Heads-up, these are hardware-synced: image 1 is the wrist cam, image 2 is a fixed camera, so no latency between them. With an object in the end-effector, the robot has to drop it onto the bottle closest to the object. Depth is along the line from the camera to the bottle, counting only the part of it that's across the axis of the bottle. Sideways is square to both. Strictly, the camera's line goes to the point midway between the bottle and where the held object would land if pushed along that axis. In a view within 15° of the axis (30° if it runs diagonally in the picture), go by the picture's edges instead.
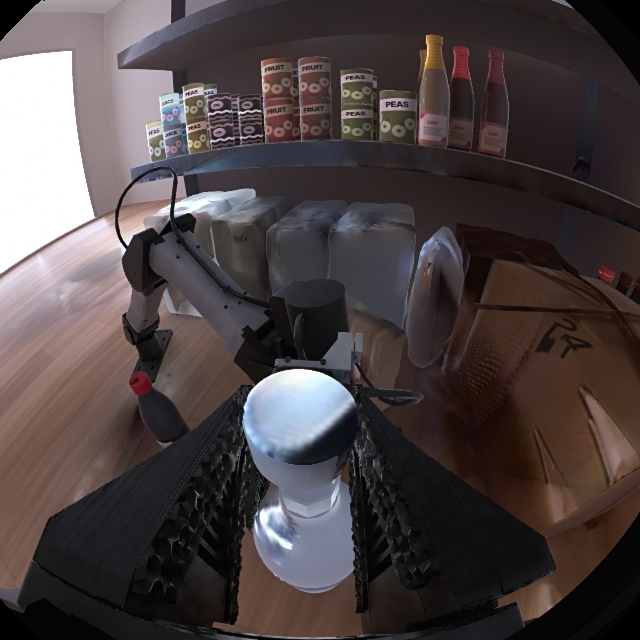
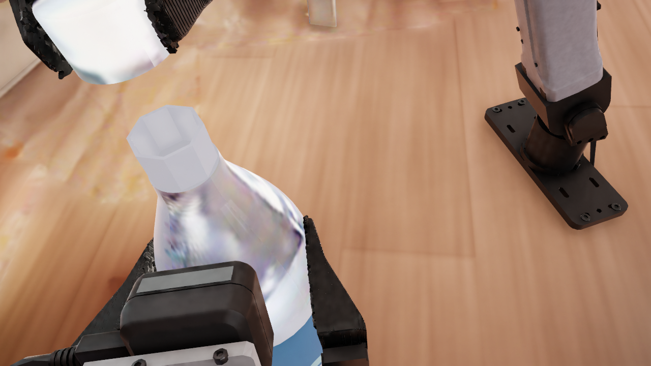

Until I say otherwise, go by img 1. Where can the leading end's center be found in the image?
(300, 446)
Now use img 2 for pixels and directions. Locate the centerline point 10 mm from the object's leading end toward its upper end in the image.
(112, 25)
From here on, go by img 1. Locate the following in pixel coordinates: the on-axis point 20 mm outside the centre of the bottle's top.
(303, 455)
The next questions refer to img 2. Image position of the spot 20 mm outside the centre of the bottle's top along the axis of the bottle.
(144, 91)
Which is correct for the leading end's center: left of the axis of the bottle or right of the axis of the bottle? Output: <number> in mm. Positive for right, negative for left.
1.1
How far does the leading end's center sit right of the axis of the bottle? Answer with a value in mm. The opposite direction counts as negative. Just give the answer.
1.1
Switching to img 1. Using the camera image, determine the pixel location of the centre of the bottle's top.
(306, 475)
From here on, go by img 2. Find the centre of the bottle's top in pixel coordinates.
(165, 130)
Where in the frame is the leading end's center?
(128, 52)
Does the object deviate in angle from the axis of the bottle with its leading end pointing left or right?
Right
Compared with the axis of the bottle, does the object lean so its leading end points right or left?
Right
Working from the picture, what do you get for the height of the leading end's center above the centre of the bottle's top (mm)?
34.0
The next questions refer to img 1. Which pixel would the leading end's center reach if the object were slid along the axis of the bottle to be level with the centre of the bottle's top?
(306, 481)
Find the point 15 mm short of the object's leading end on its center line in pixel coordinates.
(299, 424)
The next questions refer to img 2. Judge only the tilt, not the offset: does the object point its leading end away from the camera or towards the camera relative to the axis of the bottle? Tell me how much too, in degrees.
3° towards
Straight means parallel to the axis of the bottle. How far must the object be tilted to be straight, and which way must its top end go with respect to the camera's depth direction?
3 degrees, top end toward the camera
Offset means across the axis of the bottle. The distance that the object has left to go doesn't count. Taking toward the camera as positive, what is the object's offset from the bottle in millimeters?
-3.1 mm
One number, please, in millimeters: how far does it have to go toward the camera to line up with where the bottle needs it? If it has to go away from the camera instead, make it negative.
+3.1 mm
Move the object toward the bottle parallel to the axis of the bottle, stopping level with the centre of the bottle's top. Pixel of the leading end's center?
(166, 124)
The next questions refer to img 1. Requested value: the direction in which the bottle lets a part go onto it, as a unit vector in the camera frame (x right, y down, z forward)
[0.03, 0.81, 0.59]
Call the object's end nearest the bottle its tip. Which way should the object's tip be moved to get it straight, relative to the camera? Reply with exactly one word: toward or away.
toward
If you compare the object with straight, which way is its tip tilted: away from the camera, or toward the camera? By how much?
Away from the camera, 2 degrees
